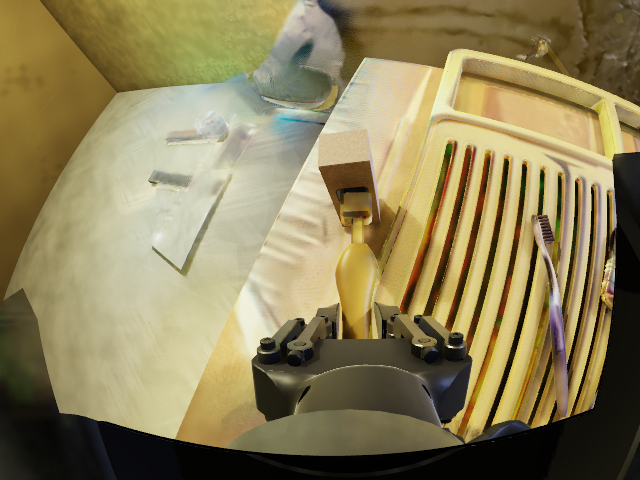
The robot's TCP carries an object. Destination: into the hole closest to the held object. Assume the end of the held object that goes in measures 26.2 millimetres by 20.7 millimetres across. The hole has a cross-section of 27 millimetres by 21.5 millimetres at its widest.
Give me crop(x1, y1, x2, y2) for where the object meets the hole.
crop(280, 120, 460, 300)
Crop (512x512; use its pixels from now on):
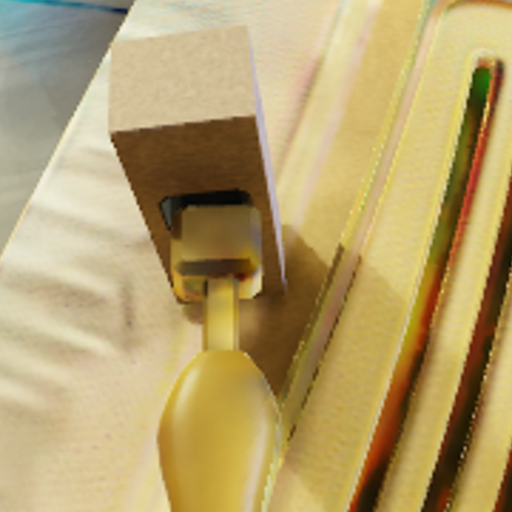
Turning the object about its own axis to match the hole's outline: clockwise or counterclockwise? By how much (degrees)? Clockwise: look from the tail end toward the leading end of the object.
counterclockwise, 7°
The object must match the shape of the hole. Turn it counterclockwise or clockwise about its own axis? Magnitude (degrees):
counterclockwise, 7°
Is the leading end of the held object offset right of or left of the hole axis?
right
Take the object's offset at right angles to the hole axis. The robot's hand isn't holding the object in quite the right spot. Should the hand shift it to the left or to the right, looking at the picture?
It should shift it to the left.
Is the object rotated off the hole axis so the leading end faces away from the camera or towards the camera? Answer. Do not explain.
away
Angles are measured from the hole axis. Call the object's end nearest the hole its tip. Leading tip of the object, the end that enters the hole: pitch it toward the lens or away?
Toward the lens
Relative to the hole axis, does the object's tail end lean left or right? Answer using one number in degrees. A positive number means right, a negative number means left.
0
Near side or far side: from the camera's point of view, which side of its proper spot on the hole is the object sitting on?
Near side
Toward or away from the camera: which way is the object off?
Toward the camera
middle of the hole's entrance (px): [207, 212]
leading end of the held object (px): [216, 218]
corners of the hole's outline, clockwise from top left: [158, 198], [245, 189], [253, 225], [171, 233]
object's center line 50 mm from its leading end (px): [222, 371]
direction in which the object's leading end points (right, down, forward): [0.02, -0.90, 0.45]
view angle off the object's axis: 56°
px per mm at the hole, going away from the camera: 1.7
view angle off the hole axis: 58°
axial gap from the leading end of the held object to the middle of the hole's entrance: 9.7 mm
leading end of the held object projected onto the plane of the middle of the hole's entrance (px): [215, 192]
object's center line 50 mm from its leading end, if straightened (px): [221, 374]
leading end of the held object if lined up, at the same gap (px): [208, 238]
